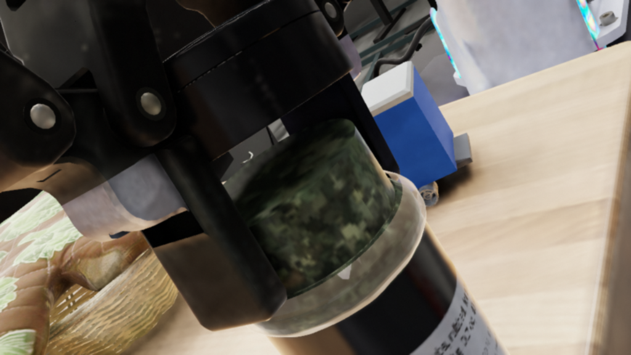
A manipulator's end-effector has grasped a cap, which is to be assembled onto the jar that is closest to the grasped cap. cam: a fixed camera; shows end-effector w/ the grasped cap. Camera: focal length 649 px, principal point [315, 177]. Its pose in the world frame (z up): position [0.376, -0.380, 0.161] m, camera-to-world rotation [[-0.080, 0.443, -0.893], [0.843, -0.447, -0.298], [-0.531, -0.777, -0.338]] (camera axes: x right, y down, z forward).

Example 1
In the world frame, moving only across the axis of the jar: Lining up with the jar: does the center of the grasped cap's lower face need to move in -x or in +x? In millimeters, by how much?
3.2 mm +x
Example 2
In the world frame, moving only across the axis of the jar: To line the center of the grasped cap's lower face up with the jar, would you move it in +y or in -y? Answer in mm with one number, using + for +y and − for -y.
-1.8
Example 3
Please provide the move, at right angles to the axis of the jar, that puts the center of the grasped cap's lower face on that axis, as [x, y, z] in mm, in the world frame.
[3.2, -1.8, 0.0]
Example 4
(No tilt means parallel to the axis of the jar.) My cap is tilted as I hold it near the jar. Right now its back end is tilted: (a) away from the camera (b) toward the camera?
a
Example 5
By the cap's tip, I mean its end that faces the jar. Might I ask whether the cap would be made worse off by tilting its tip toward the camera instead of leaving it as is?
Yes
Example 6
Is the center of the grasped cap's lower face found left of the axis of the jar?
no
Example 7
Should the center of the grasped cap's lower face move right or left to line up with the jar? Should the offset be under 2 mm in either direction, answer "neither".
left
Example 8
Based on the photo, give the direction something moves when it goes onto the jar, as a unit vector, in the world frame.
[0.00, 0.00, -1.00]
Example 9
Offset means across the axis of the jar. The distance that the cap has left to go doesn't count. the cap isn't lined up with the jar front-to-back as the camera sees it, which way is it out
back, away from the camera
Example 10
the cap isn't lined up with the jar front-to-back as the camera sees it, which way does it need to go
forward, toward the camera
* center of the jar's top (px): [273, 175]
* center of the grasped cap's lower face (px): [257, 129]
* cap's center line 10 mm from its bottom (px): [231, 90]
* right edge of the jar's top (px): [351, 120]
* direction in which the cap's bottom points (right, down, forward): [0.53, 0.84, 0.13]
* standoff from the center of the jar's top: 9.8 mm
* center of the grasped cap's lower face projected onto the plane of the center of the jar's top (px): [282, 165]
